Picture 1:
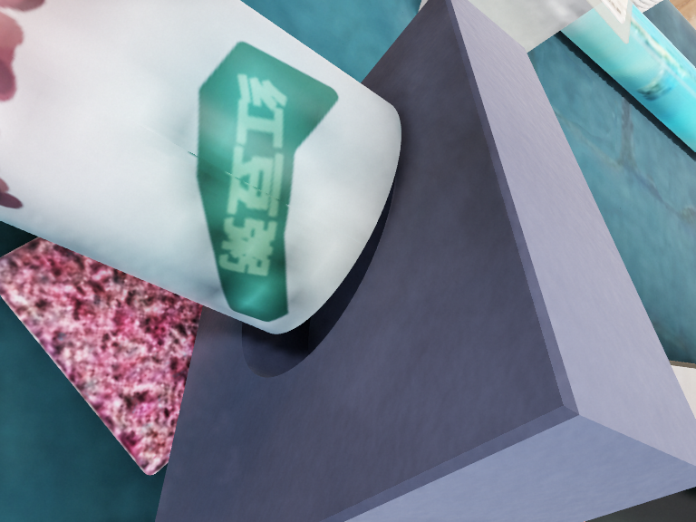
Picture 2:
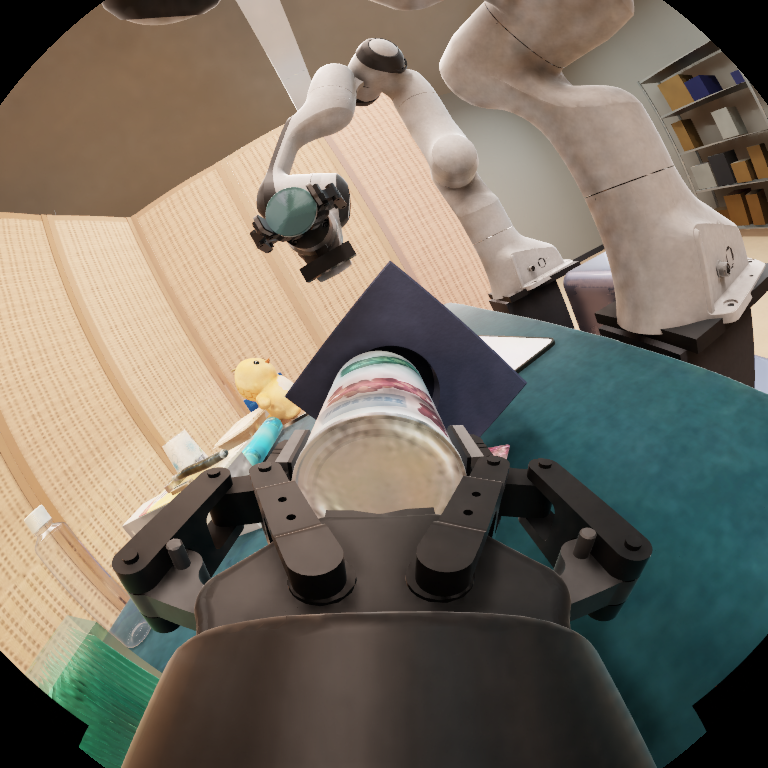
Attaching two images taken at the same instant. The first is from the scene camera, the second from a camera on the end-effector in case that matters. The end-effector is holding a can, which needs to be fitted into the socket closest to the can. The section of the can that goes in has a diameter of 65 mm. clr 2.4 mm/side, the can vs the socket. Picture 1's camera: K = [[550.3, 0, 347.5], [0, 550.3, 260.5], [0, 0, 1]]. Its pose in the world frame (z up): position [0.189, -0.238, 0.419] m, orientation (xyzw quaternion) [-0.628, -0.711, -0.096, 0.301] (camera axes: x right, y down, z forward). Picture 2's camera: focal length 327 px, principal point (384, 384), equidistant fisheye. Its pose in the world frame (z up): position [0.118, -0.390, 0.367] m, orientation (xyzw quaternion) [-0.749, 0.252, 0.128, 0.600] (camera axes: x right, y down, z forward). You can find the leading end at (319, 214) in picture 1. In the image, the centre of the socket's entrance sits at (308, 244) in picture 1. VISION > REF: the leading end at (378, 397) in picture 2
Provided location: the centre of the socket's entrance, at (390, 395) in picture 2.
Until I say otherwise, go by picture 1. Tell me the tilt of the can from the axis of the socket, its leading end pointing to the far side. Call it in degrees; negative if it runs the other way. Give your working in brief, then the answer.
If it were straight, the can would be seen about 69° from end-on
It's seen about 70° from end-on
Its rear end leans 70 - 69 = 1° to the far side, so its leading end points to the near side
So: -1

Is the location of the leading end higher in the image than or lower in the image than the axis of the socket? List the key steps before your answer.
Leading end at (319, 214), socket at (308, 244)
Gap along the axis ≈ 0.9 mm
Pushed straight in, it lands at (322, 215)
Its miss has a component of 32.0 px toward the top of the picture
Scale that way ≈ 3.9 px/mm
Offset = 32.0 / 3.9 = 8.2 mm
So: Higher

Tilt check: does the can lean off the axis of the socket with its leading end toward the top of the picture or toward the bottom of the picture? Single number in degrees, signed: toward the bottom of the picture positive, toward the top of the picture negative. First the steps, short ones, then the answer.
Leading end at (319, 214)
50 mm back along its center line: (128, 112)
If it were straight, that would be at (127, 114)
The difference has a component of 2.3 px toward the top of the picture
At about 4.61 px/mm, that's 2.3 / 4.61 = 0.5 mm
Its rear end leans asin(0.5 / 50) = 1° that way, so its leading end points toward the bottom of the picture
So: +1
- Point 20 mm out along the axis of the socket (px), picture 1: (238, 210)
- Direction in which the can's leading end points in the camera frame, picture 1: [0.81, 0.41, 0.42]
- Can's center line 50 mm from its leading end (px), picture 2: (379, 426)
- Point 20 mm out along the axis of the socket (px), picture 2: (392, 405)
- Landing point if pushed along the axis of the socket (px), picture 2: (378, 396)
